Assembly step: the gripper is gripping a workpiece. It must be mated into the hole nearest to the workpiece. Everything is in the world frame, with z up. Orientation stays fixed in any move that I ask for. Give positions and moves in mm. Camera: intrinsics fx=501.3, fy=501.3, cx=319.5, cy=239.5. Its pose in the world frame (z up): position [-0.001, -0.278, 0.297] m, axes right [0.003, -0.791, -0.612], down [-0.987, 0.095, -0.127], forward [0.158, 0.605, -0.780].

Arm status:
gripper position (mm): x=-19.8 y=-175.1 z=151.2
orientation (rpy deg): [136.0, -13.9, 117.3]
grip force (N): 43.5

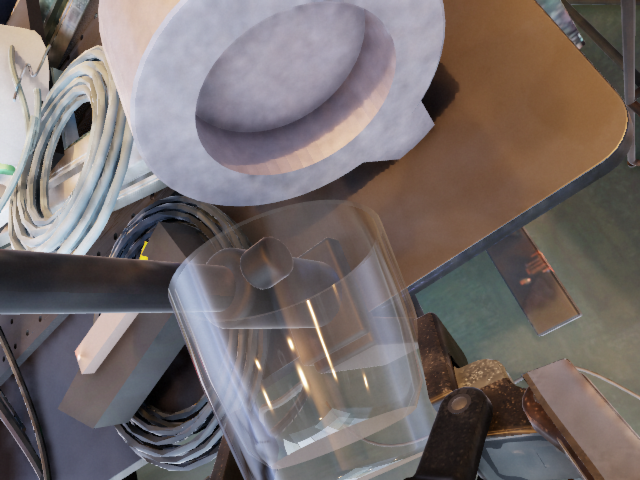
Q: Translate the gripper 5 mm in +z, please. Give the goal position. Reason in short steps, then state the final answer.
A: Now at x=-19.8 y=-175.1 z=151.2
Move by x=0.0 y=0.0 z=5.0
x: -19.8 + 0.0 = -19.8
y: -175.1 + 0.0 = -175.1
z: 151.2 + 5.0 = 156.2
Answer: x=-19.8 y=-175.1 z=156.2

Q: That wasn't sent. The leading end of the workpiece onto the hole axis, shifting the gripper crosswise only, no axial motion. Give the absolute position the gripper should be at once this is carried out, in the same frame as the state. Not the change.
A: x=-1.1 y=-206.1 z=147.5
